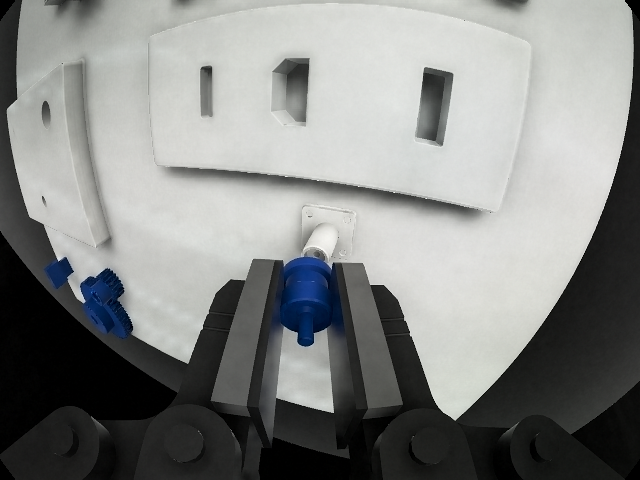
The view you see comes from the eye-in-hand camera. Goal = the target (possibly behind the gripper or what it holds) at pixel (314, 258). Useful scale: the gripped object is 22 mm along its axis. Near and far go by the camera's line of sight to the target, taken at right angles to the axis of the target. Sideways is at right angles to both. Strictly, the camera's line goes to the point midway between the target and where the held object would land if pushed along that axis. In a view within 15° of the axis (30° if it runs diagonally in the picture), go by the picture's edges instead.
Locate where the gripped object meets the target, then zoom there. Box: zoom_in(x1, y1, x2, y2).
zoom_in(220, 220, 370, 370)
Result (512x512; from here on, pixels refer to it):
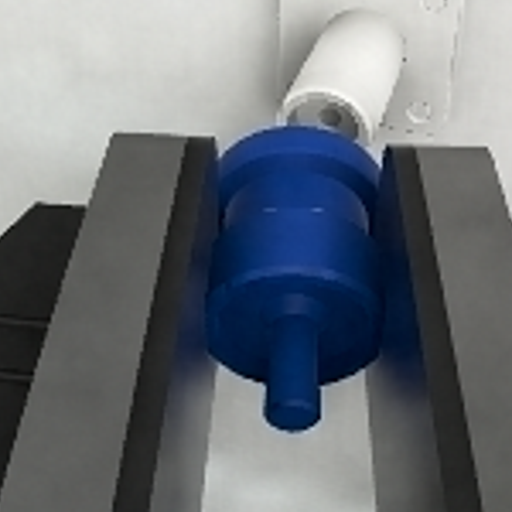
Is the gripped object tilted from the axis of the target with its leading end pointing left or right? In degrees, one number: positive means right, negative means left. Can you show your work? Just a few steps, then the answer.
Leading end at (297, 192)
20 mm back along its center line: (292, 398)
If it were straight, that would be at (209, 377)
The difference has a component of 84.7 px right
At about 15.75 px/mm, that's 84.7 / 15.75 = 5.4 mm
Its tail end leans asin(5.4 / 20) = 16° that way, so its leading end points left
Answer: -16
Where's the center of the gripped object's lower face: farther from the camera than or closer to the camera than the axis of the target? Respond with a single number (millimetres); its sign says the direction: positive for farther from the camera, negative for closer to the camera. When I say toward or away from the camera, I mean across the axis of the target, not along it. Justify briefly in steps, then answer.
Leading end at (297, 192), target at (323, 131)
Gap along the axis ≈ 6.1 mm
Pushed straight on, it lands at (317, 150)
Its miss has a component of 19.9 px farther from the camera
Scale that way ≈ 9.43 px/mm
Offset = 19.9 / 9.43 = 2.1 mm
Answer: 2.1
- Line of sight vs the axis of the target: 37 degrees
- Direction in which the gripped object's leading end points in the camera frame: [-0.02, -0.56, 0.83]
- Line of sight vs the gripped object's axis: 42 degrees
